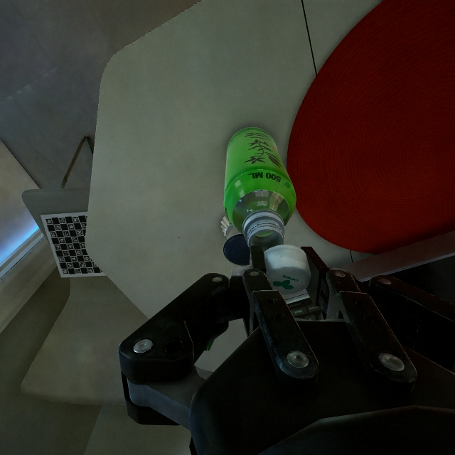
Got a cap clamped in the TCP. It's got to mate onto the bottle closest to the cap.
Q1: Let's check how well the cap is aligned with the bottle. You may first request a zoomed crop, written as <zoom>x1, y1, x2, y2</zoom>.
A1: <zoom>200, 180, 310, 290</zoom>
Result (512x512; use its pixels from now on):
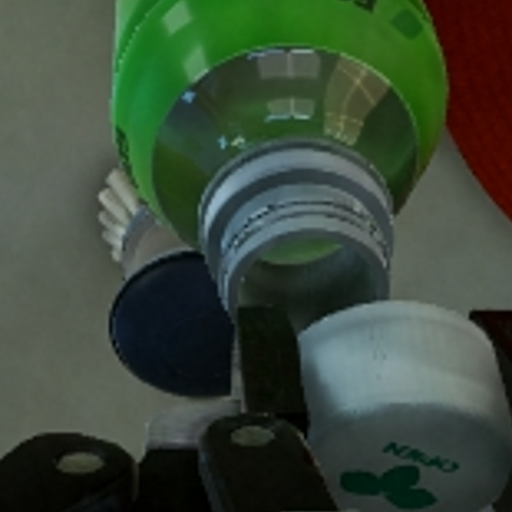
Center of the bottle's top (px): (307, 295)
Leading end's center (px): (384, 370)
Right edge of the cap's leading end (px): (495, 354)

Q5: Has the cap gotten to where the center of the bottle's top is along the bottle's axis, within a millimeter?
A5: No
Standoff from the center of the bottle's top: 21.2 mm
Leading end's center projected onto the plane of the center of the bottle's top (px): (362, 276)
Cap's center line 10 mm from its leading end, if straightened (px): (395, 422)

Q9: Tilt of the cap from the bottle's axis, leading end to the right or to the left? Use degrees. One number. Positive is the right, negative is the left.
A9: 2

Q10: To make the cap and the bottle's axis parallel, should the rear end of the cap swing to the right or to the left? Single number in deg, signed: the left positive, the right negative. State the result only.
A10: -2

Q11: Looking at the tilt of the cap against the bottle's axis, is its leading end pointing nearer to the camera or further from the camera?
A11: Nearer

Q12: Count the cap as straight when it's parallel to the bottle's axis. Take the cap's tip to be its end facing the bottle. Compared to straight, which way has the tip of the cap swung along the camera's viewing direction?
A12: Toward the camera

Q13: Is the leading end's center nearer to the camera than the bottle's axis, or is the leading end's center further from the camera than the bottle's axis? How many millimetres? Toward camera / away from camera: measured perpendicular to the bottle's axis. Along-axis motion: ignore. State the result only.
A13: 1.7 mm nearer
